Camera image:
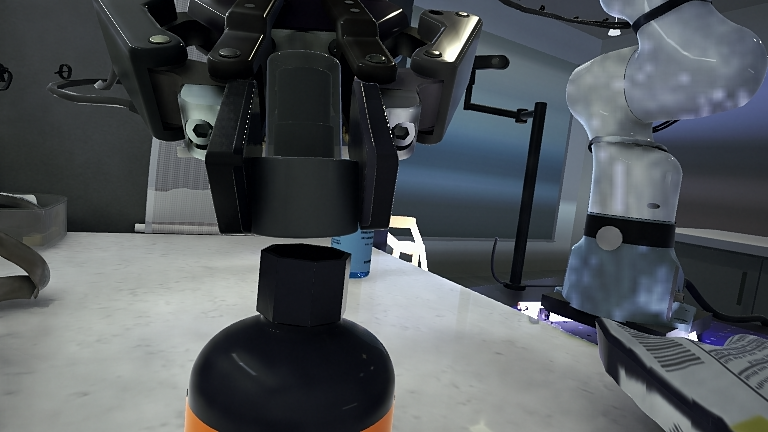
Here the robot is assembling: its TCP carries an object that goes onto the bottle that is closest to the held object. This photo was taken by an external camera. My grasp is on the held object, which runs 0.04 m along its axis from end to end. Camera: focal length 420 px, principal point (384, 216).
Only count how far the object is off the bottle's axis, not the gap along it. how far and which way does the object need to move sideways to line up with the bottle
1 mm right
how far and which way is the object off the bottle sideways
1 mm left
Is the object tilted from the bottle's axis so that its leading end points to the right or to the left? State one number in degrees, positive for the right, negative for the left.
5
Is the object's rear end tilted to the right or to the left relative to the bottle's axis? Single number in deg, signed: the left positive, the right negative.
5
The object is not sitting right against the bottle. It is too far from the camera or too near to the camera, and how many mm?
Too far from the camera, by 5 mm.
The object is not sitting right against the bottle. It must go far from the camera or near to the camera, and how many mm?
Near to the camera, by 5 mm.
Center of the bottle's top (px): (307, 251)
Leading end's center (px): (304, 231)
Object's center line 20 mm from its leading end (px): (304, 147)
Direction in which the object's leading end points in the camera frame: [-0.02, 1.00, 0.10]
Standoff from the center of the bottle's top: 4 mm
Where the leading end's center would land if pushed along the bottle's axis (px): (303, 247)
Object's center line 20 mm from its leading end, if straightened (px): (312, 147)
